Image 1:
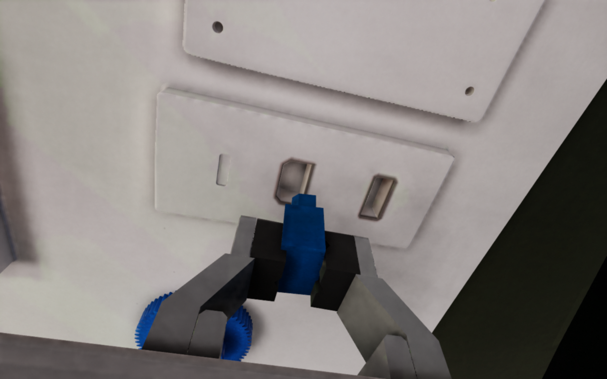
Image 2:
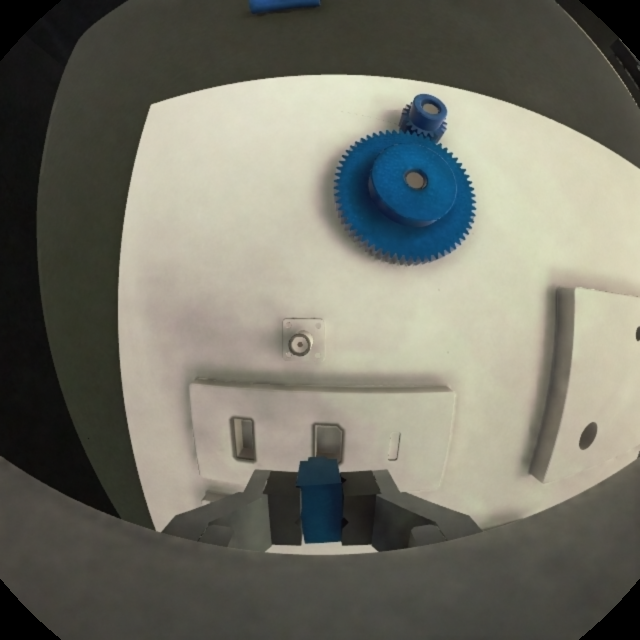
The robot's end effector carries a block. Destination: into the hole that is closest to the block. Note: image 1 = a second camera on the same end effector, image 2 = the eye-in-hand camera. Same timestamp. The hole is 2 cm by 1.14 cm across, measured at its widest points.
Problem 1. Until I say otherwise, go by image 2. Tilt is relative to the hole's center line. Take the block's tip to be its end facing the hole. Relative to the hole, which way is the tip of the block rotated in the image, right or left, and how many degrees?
Left, 3 degrees
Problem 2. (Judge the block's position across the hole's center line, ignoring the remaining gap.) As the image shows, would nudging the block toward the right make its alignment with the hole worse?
No
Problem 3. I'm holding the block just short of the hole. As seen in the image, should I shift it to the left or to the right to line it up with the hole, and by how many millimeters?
To the right, 1.8 mm
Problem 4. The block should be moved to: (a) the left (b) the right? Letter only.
b
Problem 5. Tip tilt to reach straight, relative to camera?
8° toward the camera.
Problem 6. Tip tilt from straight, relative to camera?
8° away from the camera.
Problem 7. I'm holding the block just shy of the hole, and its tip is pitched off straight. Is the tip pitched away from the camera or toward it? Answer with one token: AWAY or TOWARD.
AWAY
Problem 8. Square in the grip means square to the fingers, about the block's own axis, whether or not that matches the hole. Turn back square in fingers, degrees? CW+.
+5°
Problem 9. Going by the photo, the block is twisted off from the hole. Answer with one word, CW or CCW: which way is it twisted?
CCW
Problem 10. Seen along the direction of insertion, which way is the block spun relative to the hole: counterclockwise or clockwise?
It's spun counterclockwise.
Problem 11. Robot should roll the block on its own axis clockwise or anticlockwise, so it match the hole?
clockwise
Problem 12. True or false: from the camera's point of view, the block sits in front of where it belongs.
False
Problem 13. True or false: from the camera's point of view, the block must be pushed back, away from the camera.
False
